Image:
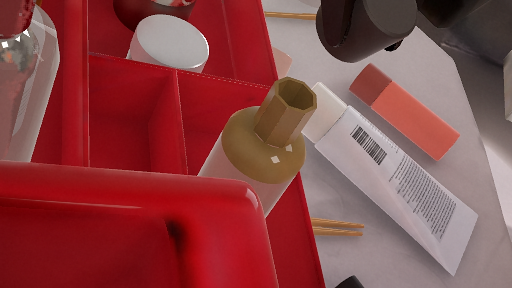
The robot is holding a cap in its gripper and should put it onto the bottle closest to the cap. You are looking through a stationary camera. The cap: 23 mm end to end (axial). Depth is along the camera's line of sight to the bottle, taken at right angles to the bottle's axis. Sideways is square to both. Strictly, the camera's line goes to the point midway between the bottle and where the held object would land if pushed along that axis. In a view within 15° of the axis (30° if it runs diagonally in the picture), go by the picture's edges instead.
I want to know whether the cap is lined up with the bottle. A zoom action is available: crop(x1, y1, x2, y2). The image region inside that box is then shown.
crop(220, 0, 440, 220)
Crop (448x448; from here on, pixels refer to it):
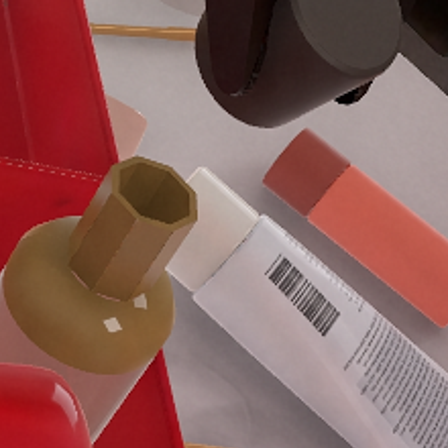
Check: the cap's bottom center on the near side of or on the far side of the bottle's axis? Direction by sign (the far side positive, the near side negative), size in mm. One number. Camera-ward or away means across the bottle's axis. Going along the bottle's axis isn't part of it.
-6.8
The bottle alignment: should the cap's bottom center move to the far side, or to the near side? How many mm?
far side, 6.8 mm
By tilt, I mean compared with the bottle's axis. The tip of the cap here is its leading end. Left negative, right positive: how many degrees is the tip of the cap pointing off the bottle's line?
-19°
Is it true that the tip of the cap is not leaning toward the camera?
Yes
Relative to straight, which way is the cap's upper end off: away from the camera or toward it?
Its upper end is off toward the camera.
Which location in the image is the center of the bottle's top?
(154, 192)
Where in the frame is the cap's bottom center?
(248, 63)
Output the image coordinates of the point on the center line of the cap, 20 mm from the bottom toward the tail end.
(334, 12)
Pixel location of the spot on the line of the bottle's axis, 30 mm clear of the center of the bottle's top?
(233, 68)
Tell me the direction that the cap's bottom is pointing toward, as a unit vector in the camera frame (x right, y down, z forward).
[-0.52, 0.24, 0.82]
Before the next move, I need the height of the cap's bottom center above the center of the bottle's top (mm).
36.7 mm
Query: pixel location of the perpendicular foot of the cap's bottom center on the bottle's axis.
(252, 37)
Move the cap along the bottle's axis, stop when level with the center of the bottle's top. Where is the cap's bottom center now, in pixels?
(149, 218)
